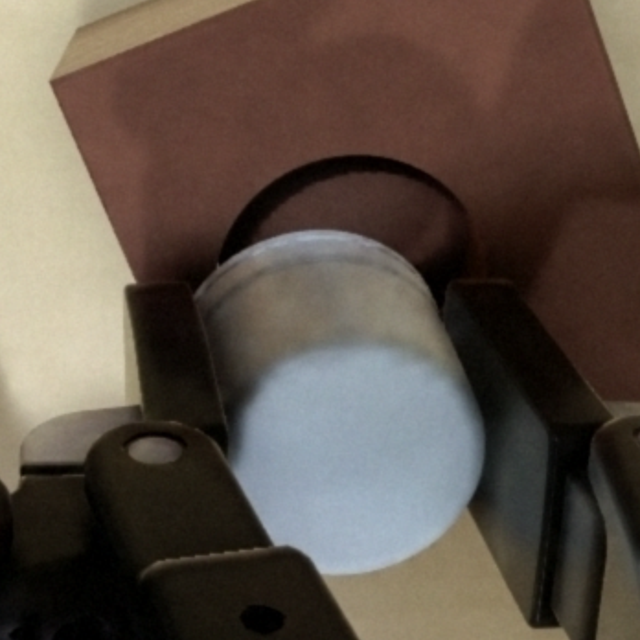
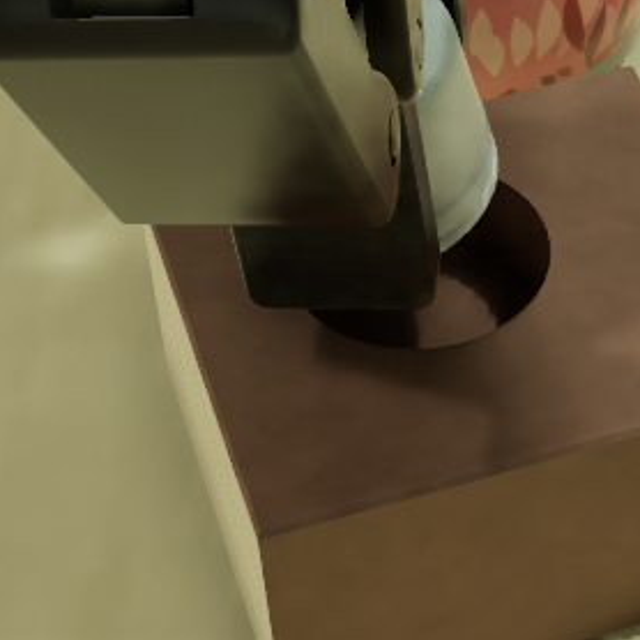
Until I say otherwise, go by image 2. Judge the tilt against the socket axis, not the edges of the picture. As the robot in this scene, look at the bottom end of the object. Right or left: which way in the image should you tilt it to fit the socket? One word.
left
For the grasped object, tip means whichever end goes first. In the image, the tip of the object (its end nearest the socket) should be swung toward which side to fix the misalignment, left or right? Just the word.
left
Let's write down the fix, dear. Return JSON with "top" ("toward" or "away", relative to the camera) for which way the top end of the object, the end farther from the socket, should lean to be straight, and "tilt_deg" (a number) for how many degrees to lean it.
{"top": "away", "tilt_deg": 6}
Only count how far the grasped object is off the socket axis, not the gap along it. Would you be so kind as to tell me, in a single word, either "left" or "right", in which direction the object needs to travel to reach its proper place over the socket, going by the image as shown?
right
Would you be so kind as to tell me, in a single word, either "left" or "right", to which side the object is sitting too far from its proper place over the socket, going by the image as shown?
left
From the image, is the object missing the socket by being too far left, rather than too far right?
Yes
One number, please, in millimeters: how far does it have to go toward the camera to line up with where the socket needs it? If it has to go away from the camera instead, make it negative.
+6 mm
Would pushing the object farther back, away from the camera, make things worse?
Yes
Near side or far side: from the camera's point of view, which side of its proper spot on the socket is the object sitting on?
Far side
